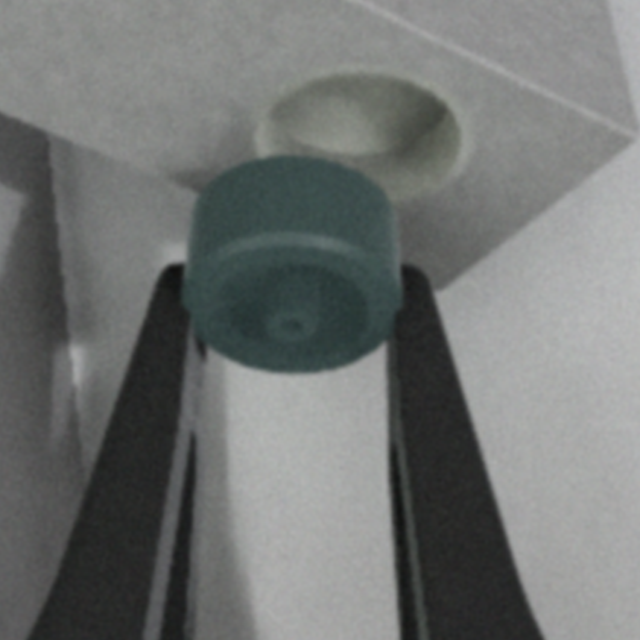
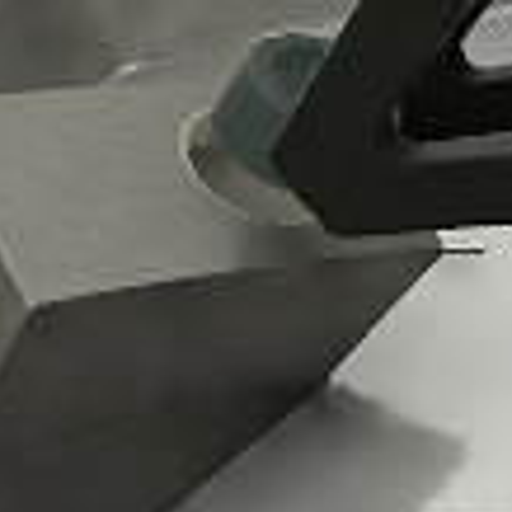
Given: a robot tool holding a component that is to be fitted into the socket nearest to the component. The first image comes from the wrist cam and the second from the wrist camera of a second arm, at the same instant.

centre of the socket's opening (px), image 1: [357, 142]
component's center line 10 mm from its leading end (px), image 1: [291, 304]
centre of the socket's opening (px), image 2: [261, 165]
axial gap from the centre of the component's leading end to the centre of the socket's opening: 0.0094 m
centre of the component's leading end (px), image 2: [286, 144]
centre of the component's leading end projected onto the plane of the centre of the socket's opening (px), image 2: [248, 192]
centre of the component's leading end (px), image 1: [293, 222]
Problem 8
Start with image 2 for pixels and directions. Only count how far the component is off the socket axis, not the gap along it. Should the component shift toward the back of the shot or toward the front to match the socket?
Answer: Toward the back
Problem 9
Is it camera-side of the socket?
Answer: Yes.
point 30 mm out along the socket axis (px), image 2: [389, 7]
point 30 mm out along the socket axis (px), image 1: [362, 408]
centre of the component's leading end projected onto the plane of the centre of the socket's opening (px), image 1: [295, 150]
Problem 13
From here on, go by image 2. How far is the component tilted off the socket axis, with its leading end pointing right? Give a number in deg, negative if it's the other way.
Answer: 4.4
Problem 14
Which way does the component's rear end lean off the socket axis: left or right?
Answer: left
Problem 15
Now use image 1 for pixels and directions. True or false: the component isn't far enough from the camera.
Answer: False
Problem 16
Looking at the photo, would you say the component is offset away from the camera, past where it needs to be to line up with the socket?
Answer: Yes
